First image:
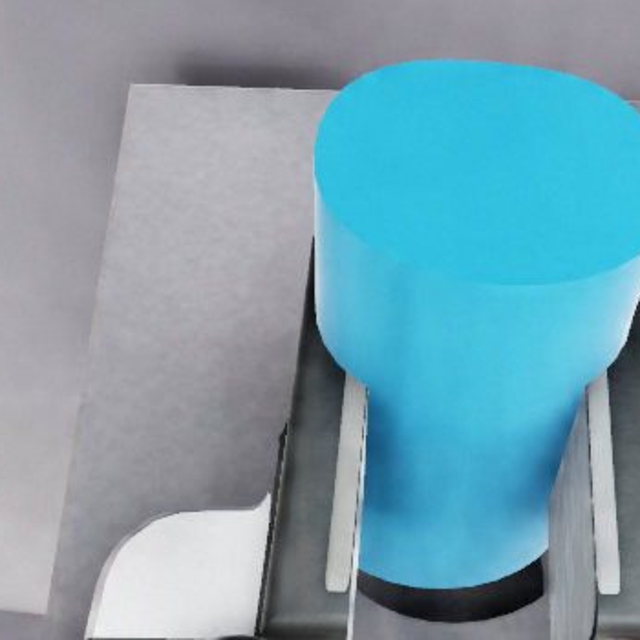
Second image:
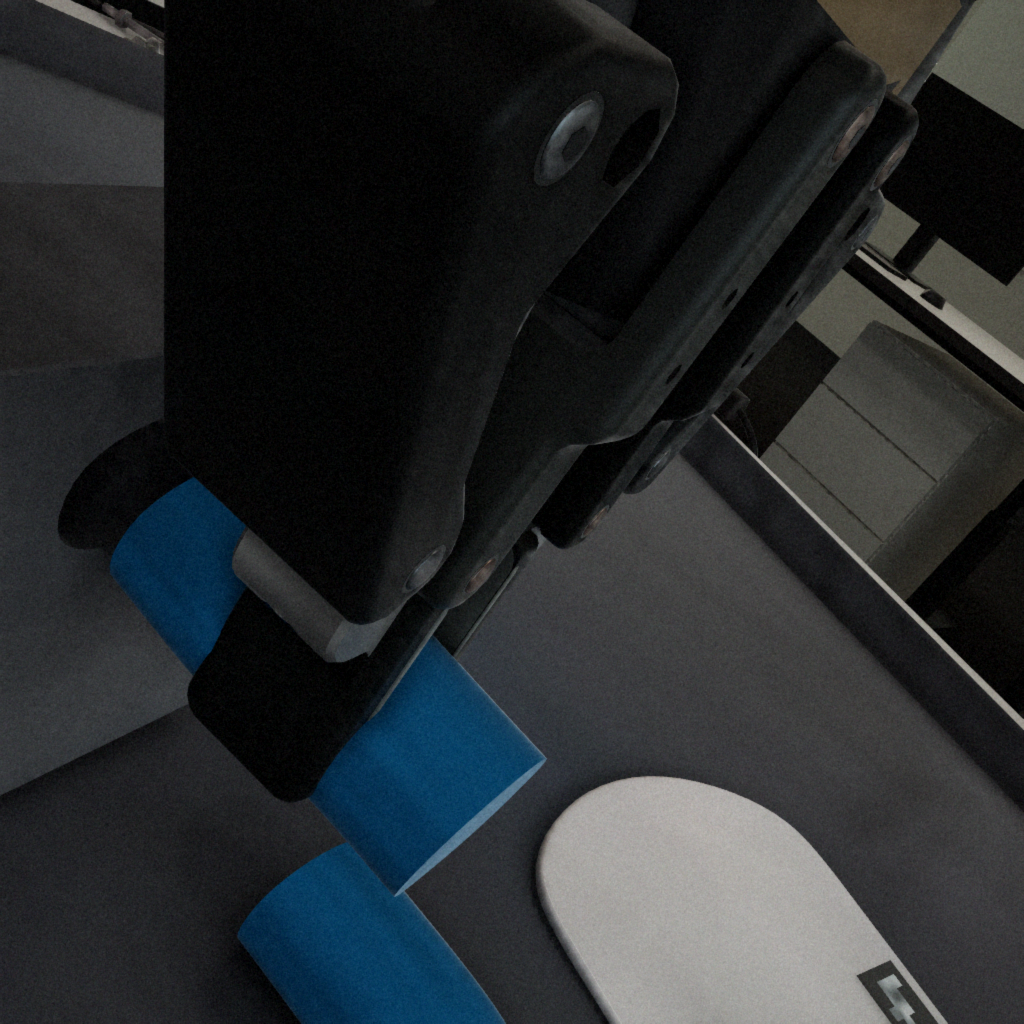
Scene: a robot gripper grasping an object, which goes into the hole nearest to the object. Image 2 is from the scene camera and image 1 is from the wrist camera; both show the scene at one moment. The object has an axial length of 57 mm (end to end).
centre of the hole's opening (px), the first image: (457,519)
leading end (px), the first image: (441,487)
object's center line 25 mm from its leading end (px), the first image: (467,379)
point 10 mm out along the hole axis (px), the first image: (466,490)
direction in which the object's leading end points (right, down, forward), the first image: [-0.17, 0.65, 0.74]
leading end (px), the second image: (203,519)
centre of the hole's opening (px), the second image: (155,479)
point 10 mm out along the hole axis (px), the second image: (201,525)
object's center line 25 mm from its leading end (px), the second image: (314,647)
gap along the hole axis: 8.1 mm
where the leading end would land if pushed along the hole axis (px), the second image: (166,482)
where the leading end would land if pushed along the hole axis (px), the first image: (435,510)
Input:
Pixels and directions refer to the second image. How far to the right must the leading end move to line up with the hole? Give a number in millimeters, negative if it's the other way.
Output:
-0.8
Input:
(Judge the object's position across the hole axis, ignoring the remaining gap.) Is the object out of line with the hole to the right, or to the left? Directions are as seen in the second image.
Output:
right
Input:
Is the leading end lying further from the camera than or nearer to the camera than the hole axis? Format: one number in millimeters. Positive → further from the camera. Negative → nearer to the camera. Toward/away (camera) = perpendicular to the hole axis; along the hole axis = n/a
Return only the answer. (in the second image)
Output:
2.9
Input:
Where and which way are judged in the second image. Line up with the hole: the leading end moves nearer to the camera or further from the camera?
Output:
nearer
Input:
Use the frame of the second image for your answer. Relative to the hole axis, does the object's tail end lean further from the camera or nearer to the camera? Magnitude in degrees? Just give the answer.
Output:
3° further
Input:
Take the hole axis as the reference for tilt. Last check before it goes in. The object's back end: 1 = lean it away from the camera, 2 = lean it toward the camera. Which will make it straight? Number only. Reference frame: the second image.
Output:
2
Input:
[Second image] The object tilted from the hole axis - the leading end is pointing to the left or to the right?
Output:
right
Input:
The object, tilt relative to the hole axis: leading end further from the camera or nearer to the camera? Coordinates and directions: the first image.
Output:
nearer
